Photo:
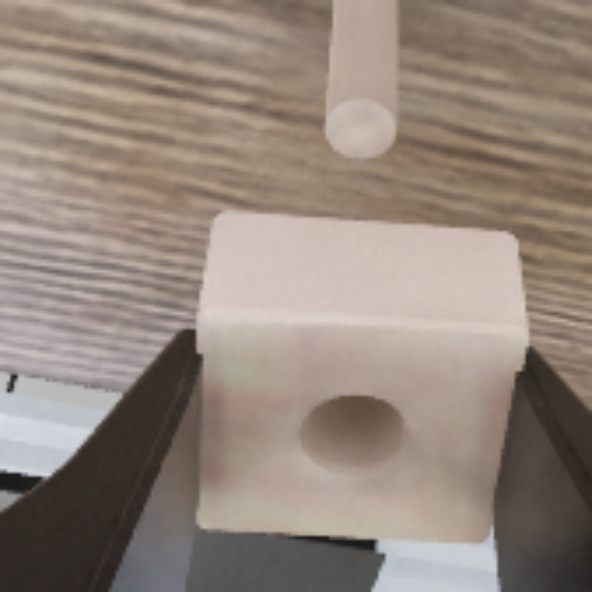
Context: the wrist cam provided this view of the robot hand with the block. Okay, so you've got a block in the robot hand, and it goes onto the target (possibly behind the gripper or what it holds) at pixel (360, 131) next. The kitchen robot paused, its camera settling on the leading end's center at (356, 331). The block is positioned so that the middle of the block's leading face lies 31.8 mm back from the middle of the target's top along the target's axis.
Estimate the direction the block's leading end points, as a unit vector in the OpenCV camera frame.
[-0.06, -0.56, 0.83]

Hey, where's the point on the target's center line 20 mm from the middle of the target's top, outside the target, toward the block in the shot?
(356, 232)

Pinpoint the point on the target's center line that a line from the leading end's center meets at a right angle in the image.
(354, 303)

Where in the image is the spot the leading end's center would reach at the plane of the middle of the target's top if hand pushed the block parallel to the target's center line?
(362, 157)

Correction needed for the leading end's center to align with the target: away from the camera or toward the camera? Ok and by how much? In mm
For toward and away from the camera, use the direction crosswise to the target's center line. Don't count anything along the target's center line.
4 mm toward

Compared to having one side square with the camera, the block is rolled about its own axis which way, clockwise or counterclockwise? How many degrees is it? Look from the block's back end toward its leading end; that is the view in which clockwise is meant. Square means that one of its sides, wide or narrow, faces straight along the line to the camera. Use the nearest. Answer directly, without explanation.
4 degrees clockwise

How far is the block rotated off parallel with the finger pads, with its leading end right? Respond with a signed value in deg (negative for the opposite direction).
1
